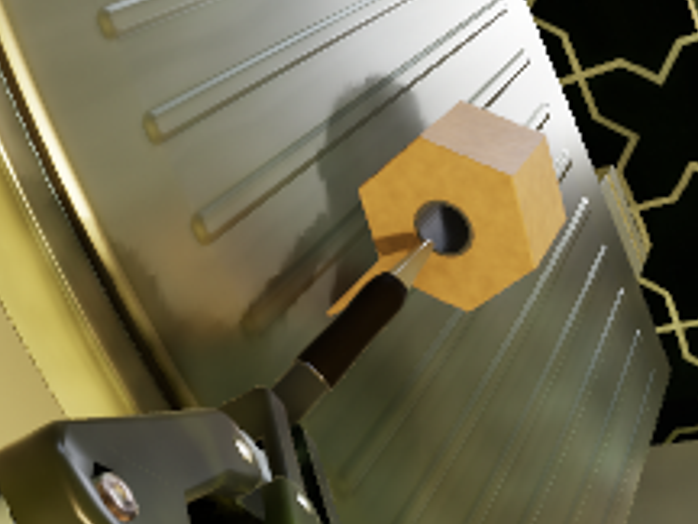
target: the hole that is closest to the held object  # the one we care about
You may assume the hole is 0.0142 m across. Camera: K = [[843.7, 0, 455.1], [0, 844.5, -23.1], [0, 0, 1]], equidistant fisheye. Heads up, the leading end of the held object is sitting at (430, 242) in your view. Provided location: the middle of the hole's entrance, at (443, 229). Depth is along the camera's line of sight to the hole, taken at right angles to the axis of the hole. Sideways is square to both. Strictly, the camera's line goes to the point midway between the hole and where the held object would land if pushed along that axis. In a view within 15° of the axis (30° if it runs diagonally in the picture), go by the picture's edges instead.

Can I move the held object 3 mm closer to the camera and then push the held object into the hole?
No. Swing the held object's back end 20° closer to the camera, pivoting on its leading end. Then make that move, and guide it straight in.
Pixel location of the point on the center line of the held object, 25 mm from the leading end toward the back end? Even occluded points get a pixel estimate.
(371, 309)
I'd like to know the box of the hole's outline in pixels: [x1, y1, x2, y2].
[418, 204, 469, 253]
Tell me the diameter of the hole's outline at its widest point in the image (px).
55
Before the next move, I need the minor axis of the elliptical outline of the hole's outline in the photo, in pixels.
44
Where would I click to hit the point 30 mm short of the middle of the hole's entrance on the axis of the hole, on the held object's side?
(390, 287)
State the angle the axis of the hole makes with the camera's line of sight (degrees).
37
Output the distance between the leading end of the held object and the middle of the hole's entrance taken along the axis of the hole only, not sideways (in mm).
4
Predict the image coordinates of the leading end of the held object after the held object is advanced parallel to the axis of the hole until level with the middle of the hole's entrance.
(437, 235)
